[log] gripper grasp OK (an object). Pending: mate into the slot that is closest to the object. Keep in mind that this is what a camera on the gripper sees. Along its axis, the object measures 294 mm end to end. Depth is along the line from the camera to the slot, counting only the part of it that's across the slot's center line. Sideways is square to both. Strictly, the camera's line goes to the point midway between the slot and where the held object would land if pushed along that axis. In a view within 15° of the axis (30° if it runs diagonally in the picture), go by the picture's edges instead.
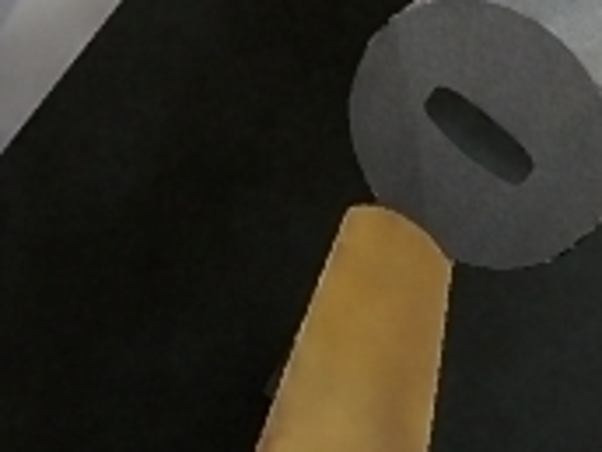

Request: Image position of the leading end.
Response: (399, 234)
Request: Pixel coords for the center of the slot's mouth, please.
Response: (478, 136)
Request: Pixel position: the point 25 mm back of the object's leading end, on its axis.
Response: (384, 284)
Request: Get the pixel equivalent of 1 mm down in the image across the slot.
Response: 5.6
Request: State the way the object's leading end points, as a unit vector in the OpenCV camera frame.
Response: [0.10, -0.30, 0.95]
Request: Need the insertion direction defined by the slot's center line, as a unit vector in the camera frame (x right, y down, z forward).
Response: [0.44, -0.37, 0.82]
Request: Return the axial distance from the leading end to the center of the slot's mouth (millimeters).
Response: 34
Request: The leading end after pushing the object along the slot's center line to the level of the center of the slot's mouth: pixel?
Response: (482, 161)
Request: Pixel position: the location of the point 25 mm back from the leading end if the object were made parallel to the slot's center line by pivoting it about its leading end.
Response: (331, 294)
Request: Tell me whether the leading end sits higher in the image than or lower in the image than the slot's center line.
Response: Lower
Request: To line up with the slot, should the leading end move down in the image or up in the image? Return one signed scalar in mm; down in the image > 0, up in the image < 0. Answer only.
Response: -4
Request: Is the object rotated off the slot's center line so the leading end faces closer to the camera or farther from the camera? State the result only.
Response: Farther
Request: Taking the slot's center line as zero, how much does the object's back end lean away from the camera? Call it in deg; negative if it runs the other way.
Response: -19
